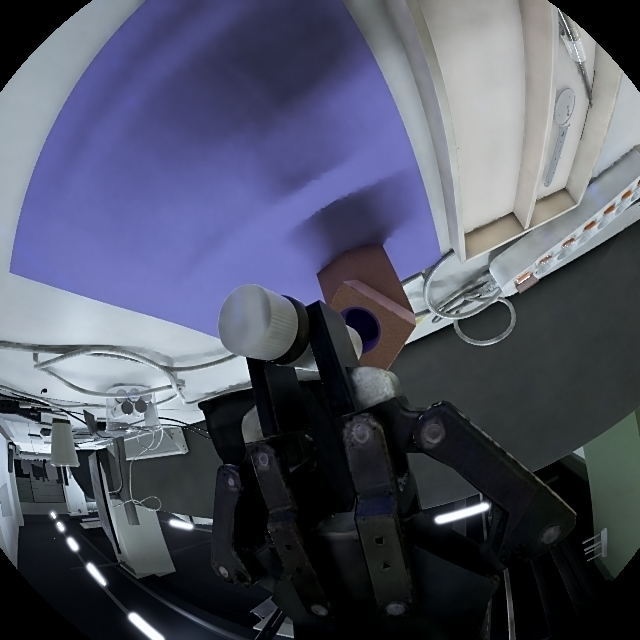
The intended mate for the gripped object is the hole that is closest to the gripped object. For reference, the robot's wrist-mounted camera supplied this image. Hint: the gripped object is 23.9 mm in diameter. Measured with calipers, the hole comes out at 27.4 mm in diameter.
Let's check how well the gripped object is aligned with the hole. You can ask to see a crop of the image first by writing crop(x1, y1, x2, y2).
crop(190, 300, 460, 570)
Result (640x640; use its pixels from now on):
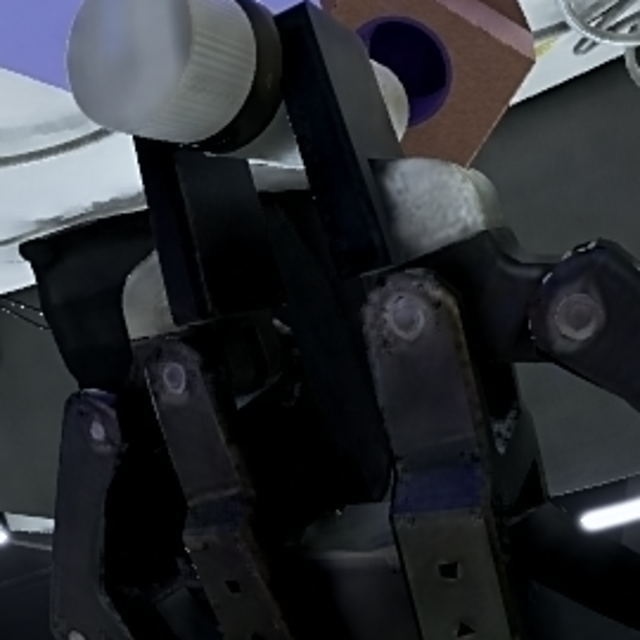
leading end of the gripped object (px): (361, 114)
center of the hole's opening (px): (394, 73)
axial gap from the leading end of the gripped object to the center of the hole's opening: 29.1 mm
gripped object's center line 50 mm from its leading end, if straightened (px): (279, 200)
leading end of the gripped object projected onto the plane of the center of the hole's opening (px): (387, 85)

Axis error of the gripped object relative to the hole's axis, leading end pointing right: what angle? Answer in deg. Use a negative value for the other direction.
8.4

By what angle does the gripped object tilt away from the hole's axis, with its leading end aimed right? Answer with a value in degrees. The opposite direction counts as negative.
8.4

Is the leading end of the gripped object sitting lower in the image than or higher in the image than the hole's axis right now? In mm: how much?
lower, 3.5 mm

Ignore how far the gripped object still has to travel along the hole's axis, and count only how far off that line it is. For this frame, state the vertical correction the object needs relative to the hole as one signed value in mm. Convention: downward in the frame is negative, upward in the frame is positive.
+3.5 mm

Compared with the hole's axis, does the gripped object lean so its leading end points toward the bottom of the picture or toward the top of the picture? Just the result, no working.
down

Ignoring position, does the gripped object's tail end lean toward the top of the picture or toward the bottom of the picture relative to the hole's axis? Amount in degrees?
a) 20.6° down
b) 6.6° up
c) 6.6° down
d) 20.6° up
d
